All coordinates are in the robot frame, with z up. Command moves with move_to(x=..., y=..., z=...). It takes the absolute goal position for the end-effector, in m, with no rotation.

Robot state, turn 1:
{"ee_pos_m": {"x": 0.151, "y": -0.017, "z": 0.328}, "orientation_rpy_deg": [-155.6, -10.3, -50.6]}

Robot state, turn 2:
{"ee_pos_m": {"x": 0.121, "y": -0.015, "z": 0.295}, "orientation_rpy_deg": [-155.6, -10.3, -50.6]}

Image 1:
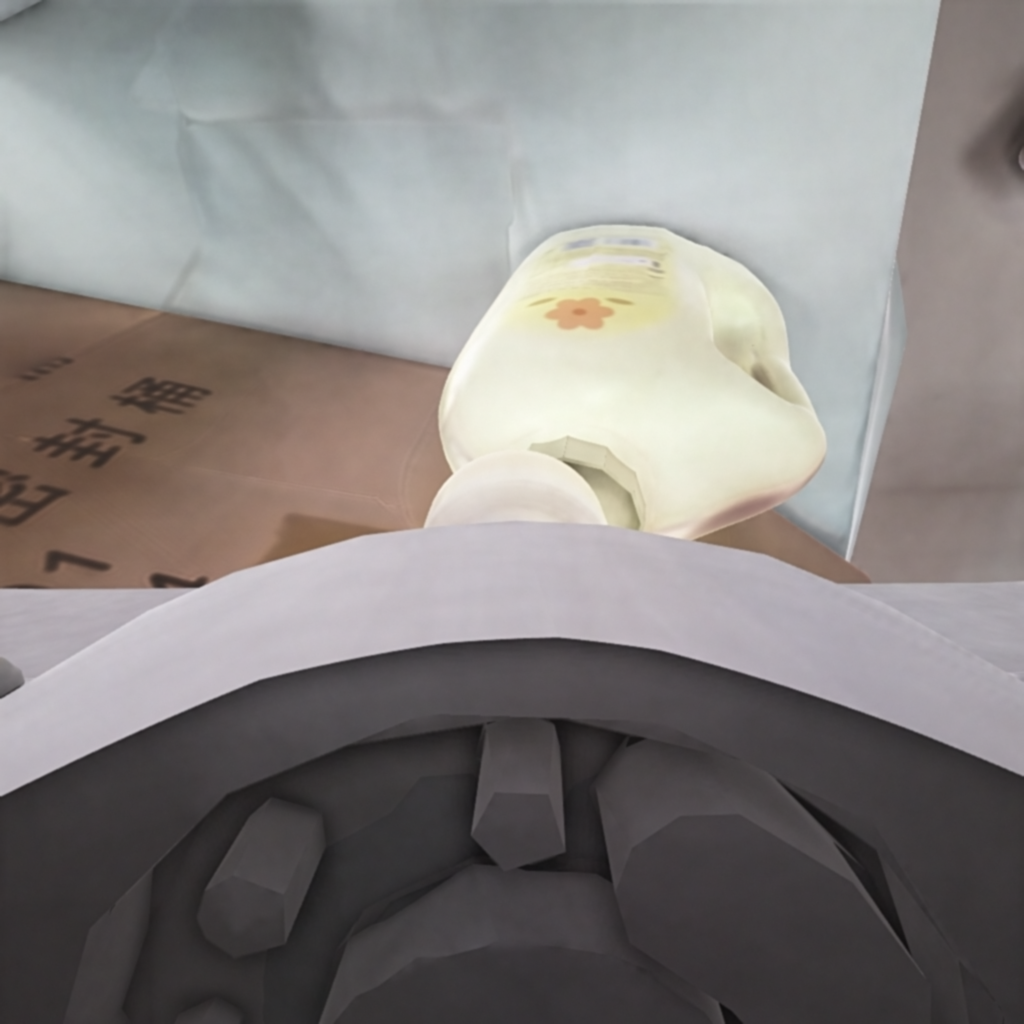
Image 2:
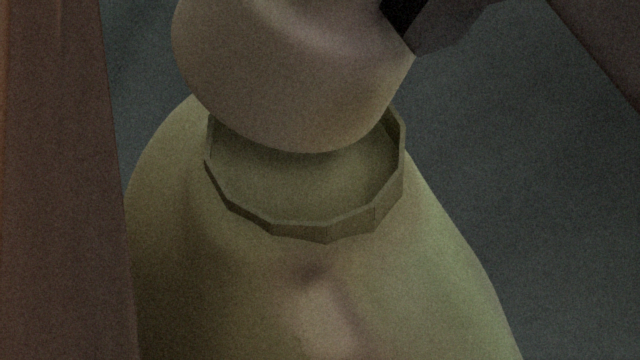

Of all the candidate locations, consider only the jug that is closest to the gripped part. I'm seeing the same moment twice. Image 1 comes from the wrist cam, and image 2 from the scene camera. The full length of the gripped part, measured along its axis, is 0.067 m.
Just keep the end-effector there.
move_to(x=0.121, y=-0.015, z=0.295)

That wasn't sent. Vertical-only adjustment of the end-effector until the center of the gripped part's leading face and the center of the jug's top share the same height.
move_to(x=0.121, y=-0.015, z=0.280)
